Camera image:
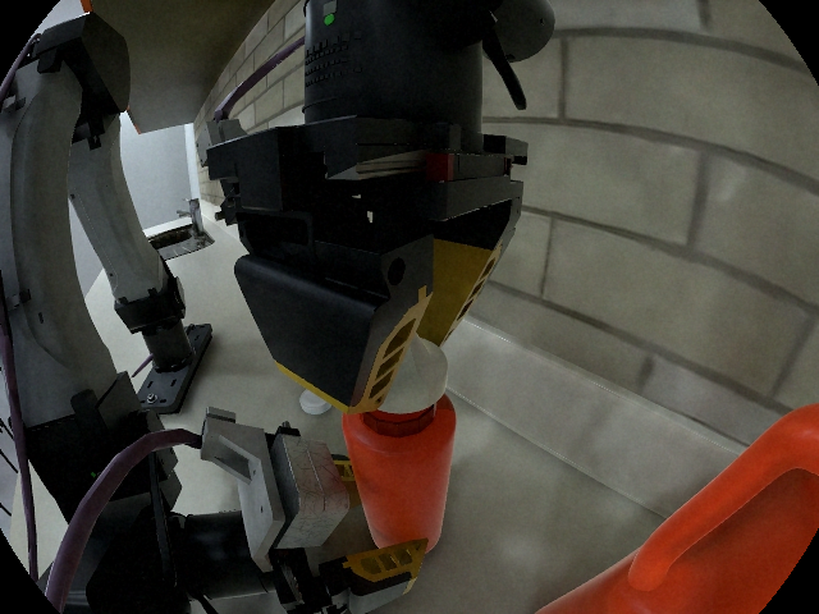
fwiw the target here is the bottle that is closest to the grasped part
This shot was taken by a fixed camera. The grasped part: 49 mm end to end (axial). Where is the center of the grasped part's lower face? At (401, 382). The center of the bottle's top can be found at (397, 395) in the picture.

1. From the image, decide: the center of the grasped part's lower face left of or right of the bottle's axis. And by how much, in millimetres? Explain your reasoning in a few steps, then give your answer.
Bottom at (401, 382), bottle at (397, 395)
Gap along the axis ≈ 3.3 mm
Pushed straight on, it lands at (401, 387)
Its miss has a component of 4.6 px right
Scale that way ≈ 2.24 px/mm
Offset = 4.6 / 2.24 = 2.1 mm
So: 2.1 mm right

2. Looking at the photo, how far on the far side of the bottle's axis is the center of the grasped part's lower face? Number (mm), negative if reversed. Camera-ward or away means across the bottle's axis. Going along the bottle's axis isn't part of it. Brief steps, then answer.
Bottom at (401, 382), bottle at (397, 395)
Gap along the axis ≈ 3.3 mm
Pushed straight on, it lands at (401, 387)
Its miss has a component of 7.5 px away from the camera
Scale that way ≈ 1.49 px/mm
Offset = 7.5 / 1.49 = 5.0 mm
So: 5.0

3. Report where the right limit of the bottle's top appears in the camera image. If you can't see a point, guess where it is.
(436, 393)

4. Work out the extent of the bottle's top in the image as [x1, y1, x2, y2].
[358, 371, 436, 423]

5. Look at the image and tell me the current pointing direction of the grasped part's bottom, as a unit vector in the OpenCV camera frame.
[0.02, 0.87, 0.48]

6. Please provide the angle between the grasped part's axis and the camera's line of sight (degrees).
48

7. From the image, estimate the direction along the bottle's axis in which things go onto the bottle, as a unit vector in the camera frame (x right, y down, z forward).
[0.01, 0.89, 0.46]

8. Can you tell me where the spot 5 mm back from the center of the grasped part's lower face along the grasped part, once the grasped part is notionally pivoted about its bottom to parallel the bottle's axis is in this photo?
(401, 373)
